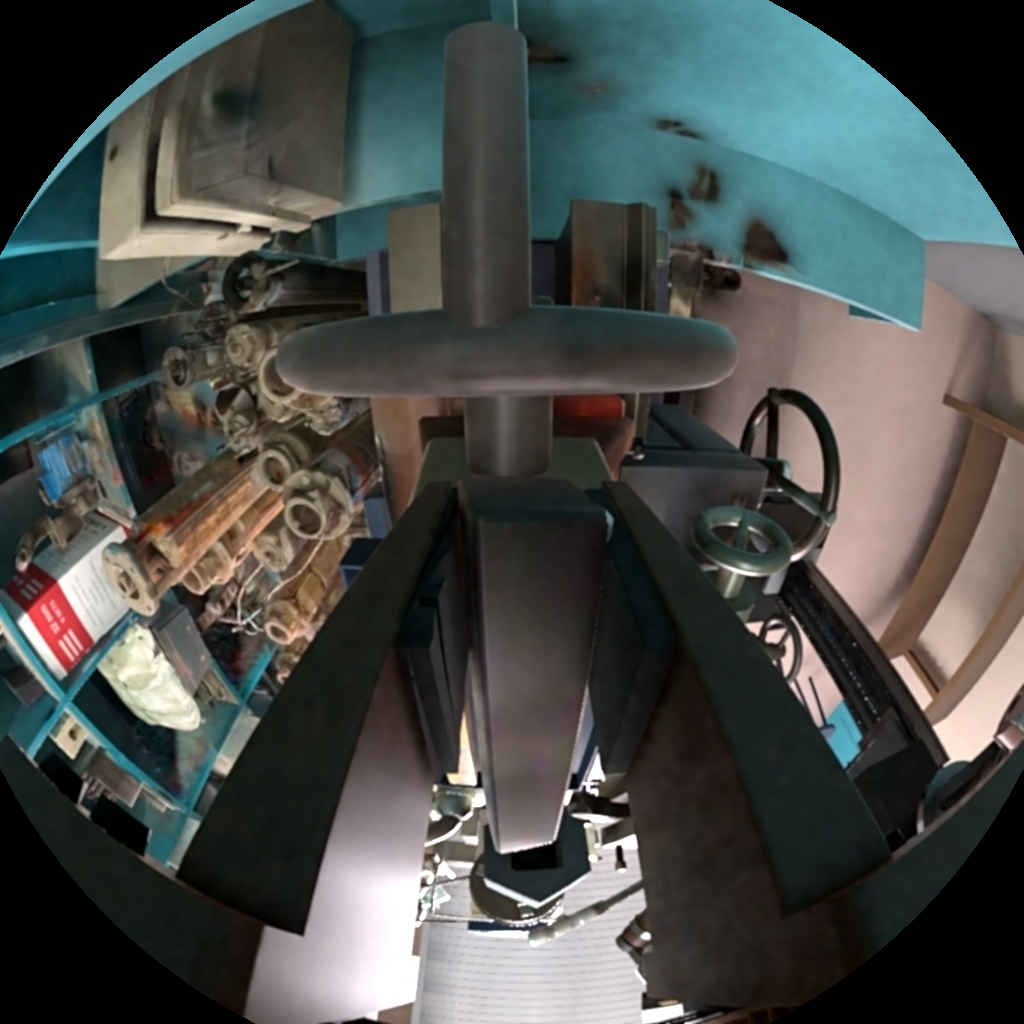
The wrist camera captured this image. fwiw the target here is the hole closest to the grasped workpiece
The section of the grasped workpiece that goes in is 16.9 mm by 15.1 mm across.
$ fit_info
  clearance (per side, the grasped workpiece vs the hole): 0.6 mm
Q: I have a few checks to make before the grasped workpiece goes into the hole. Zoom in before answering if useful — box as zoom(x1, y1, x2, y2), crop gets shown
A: zoom(430, 650, 660, 880)
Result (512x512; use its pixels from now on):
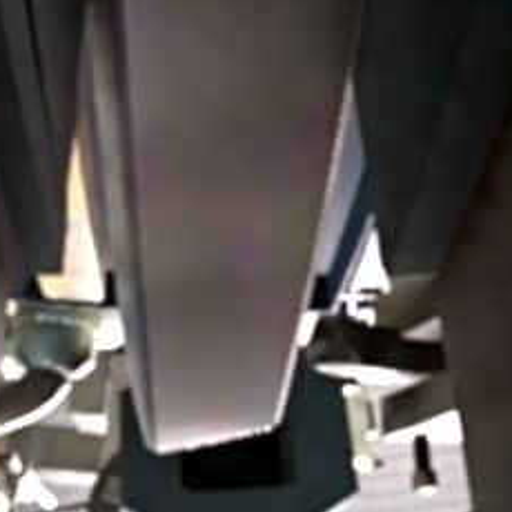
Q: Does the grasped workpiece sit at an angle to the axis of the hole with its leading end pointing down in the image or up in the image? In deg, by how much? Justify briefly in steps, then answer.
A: Leading end at (201, 394)
50 mm back along its center line: (213, 179)
If it were straight, that would be at (212, 240)
The difference has a component of 63.5 px up in the image
At about 10.02 px/mm, that's 63.5 / 10.02 = 6.3 mm
Its rear end leans asin(6.3 / 50) = 7° that way, so its leading end points down in the image
Answer: down, 7°
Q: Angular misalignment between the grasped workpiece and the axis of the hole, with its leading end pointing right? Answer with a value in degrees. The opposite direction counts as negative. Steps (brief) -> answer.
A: Leading end at (201, 394)
50 mm back along its center line: (213, 179)
If it were straight, that would be at (212, 240)
The difference has a component of 2.3 px right
At about 11.96 px/mm, that's 2.3 / 11.96 = 0.2 mm
Its rear end leans asin(0.2 / 50) = 0° that way
Answer: 0
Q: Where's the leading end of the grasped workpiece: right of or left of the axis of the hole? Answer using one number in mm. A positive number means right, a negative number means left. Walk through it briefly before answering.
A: Leading end at (201, 394), hole at (236, 444)
Gap along the axis ≈ 33.7 mm
Pushed straight in, it lands at (197, 445)
Its miss has a component of 39.9 px left
Scale that way ≈ 6.38 px/mm
Offset = 39.9 / 6.38 = 6.3 mm
Answer: -6.3
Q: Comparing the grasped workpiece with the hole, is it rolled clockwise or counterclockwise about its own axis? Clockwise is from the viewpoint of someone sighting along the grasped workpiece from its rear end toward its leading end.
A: counterclockwise
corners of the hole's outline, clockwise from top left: (177, 403), (288, 396), (298, 484), (181, 492)
